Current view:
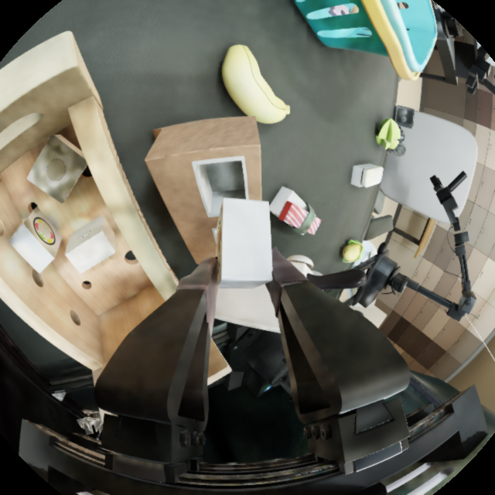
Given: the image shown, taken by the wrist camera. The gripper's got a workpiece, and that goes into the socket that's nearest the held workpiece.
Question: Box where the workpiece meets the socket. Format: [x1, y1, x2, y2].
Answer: [150, 130, 340, 320]
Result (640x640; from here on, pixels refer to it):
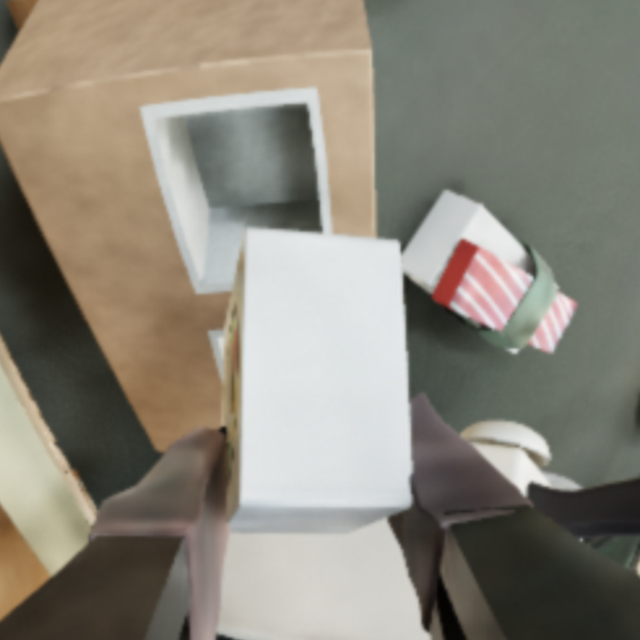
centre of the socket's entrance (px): x=247, y=203
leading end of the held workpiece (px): x=300, y=285
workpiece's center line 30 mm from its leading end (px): x=301, y=473
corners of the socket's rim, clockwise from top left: x=150, y=119, x=310, y=102, x=326, y=274, x=199, y=284
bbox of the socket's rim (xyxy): [150, 102, 326, 284]
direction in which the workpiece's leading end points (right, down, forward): [-0.02, -0.96, 0.28]
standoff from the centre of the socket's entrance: 19 mm
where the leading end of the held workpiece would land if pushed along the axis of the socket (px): x=299, y=203

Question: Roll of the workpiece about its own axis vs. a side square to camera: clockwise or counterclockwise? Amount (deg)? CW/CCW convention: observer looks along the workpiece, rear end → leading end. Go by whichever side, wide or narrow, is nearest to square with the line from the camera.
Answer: clockwise, 10 deg

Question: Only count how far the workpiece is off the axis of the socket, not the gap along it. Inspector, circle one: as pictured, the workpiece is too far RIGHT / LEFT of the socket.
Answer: Right

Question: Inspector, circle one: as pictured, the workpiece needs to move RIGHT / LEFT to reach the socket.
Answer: Left

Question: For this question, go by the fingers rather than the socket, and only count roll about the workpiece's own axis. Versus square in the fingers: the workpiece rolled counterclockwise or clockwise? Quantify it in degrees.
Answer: clockwise, 10 deg

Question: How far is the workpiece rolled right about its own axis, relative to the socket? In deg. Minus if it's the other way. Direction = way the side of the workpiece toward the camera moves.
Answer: 15

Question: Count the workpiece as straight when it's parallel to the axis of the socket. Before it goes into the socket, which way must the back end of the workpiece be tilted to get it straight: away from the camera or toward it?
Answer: The back end must be tilted 16° toward the camera.

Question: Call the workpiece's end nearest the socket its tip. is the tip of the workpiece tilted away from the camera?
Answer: no
